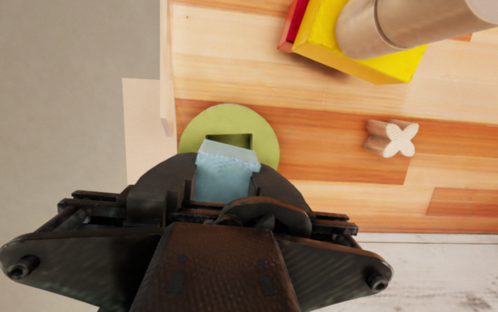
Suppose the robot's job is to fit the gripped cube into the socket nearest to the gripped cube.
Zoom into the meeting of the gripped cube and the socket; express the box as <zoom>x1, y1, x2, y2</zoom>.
<zoom>180, 100, 310, 230</zoom>
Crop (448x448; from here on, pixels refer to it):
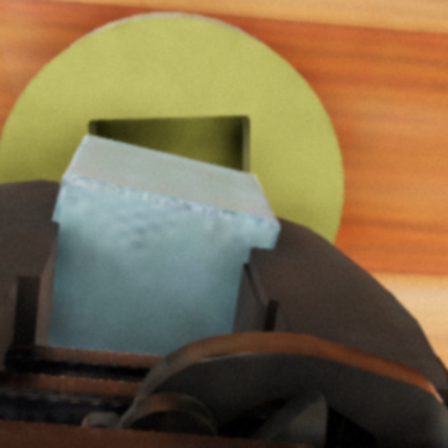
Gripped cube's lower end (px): [150, 237]
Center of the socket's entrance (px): [171, 197]
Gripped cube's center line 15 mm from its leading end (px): [149, 270]
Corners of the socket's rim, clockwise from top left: [87, 118], [250, 115], [250, 270], [96, 276]
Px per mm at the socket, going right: 4.9
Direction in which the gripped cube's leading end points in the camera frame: [-0.10, -0.27, 0.96]
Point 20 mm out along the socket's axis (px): [172, 228]
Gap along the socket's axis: 27 mm
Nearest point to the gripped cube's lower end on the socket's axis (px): [172, 242]
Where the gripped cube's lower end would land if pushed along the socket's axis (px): [153, 193]
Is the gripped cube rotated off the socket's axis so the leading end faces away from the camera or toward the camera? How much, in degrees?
Away, 0.1°
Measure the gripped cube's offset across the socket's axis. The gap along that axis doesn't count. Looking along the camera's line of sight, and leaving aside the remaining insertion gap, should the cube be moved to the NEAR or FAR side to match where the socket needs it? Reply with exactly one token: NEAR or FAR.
FAR
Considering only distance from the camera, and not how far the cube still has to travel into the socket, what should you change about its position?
Move it farther from the camera
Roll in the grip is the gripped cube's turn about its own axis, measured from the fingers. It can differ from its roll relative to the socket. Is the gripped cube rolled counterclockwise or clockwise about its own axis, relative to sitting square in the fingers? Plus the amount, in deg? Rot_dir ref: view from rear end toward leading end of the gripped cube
Clockwise, 7.2°
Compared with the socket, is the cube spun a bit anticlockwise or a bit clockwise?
clockwise
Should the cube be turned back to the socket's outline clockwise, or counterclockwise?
counterclockwise
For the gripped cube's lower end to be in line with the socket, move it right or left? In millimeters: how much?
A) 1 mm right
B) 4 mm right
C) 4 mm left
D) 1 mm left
B
